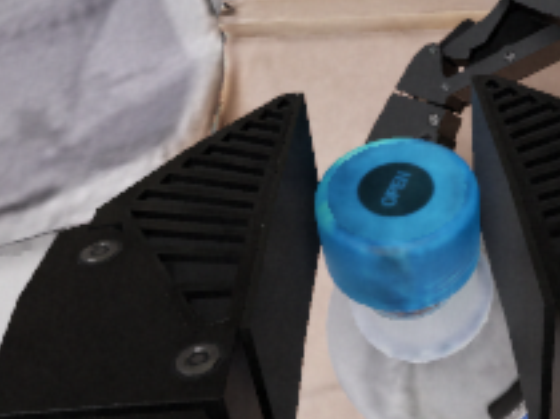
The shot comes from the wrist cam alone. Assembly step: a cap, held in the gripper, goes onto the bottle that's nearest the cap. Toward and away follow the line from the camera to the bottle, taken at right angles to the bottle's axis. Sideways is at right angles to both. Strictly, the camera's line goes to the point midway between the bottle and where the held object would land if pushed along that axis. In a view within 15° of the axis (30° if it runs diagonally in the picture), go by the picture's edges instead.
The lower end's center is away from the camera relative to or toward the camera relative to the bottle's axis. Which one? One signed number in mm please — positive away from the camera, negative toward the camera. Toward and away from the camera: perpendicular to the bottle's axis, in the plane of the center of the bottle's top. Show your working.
Lower end at (402, 249), bottle at (407, 267)
Gap along the axis ≈ 8.4 mm
Pushed straight on, it lands at (409, 263)
Its miss has a component of 2.0 px away from the camera
Scale that way ≈ 4.4 px/mm
Offset = 2.0 / 4.4 = 0.5 mm
=> 0.5
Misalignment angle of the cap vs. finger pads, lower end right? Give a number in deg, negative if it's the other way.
0
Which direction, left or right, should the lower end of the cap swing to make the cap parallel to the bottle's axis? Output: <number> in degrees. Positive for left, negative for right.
-15
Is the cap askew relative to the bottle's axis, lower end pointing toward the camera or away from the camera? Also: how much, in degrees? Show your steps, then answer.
Lower end at (402, 249)
10 mm back along its center line: (398, 215)
If it were straight, that would be at (391, 230)
The difference has a component of 11.7 px away from the camera
At about 4.81 px/mm, that's 11.7 / 4.81 = 2.4 mm
Its back end leans asin(2.4 / 10) = 14° that way, so its lower end points toward the camera
=> toward, 14°
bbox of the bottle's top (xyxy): [349, 212, 466, 325]
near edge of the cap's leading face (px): (439, 304)
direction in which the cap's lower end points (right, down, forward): [0.09, 0.65, 0.76]
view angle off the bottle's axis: 22°
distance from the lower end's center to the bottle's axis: 0.9 mm
